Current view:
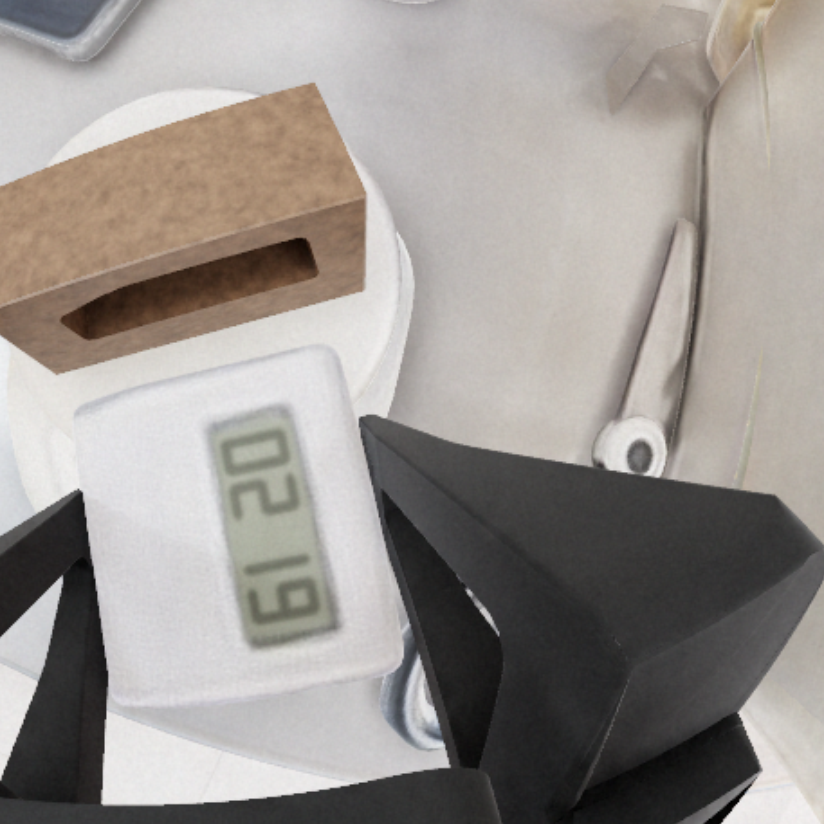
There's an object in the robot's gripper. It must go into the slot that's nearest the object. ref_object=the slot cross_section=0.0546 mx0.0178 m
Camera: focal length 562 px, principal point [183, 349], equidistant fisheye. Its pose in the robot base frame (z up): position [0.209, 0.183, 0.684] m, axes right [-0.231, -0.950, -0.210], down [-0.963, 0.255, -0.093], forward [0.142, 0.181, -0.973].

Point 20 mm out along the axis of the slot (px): [204, 382]
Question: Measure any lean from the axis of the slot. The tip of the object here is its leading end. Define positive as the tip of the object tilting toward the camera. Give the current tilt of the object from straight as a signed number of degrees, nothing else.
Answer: 4
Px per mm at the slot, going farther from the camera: 2.4
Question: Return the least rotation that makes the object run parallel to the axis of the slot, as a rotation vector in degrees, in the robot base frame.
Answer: [0, 3, 1]
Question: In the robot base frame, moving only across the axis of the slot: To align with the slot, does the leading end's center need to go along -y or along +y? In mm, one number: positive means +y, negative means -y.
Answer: -0.4
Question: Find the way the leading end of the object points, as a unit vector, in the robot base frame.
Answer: [0.97, -0.01, -0.22]
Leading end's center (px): [203, 379]
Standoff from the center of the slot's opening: 18.8 mm
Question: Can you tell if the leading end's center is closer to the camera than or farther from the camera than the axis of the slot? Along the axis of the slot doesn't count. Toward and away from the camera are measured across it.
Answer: Farther
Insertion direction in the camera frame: [-0.16, -0.90, 0.41]
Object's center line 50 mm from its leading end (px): [251, 641]
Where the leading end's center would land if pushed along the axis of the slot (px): [187, 296]
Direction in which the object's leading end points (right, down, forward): [-0.17, -0.92, 0.35]
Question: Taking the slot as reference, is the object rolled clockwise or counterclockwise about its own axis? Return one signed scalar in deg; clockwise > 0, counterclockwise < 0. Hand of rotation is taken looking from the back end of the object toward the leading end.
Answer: 1
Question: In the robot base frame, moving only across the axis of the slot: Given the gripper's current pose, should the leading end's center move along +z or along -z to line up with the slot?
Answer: +z
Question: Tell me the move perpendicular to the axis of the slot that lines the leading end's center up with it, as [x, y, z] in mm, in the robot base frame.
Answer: [0.5, -0.4, 1.5]
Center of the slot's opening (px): [187, 292]
